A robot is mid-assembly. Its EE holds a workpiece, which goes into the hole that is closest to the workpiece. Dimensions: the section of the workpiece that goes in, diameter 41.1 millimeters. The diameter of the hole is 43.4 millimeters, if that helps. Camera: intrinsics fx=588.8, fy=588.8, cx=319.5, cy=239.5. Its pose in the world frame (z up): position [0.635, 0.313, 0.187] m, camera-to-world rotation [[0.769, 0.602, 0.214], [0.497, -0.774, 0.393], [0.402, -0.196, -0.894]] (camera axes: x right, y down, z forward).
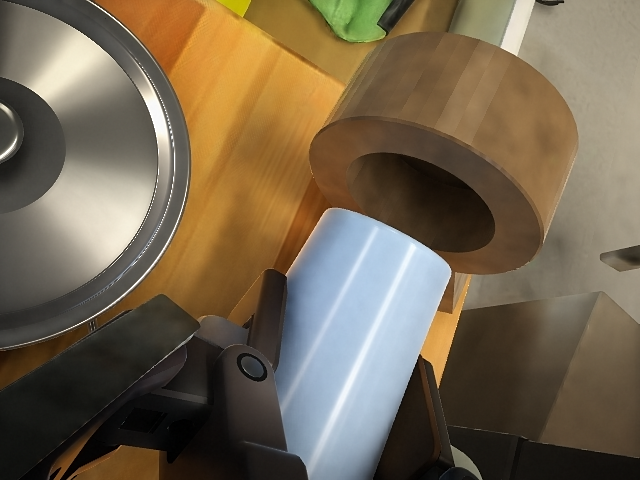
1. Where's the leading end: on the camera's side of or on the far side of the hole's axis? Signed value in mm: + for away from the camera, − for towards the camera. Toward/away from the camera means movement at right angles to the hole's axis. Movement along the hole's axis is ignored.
3
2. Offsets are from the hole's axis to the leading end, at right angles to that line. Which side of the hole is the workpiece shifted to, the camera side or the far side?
The far side, 3 mm.
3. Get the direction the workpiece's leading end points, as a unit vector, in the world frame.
[-0.15, 0.96, 0.25]
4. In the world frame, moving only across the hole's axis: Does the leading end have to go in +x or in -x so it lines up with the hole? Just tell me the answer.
+x
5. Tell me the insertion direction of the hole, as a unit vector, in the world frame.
[-0.05, 1.00, 0.00]
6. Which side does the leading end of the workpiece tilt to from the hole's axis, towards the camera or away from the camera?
Towards
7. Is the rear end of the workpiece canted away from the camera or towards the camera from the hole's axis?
Away
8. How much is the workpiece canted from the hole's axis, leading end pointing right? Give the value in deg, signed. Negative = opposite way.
0.0
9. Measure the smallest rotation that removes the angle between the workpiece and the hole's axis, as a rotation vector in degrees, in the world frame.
[-14, -1, -6]
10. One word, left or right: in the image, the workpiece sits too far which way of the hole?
left
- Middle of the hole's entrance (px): (417, 206)
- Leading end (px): (388, 239)
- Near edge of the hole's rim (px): (438, 166)
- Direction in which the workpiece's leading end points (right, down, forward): [0.46, -0.88, 0.12]
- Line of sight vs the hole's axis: 60.4°
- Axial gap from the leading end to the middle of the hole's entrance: 11 mm
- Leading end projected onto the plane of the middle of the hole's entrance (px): (405, 207)
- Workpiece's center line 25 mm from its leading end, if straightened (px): (348, 318)
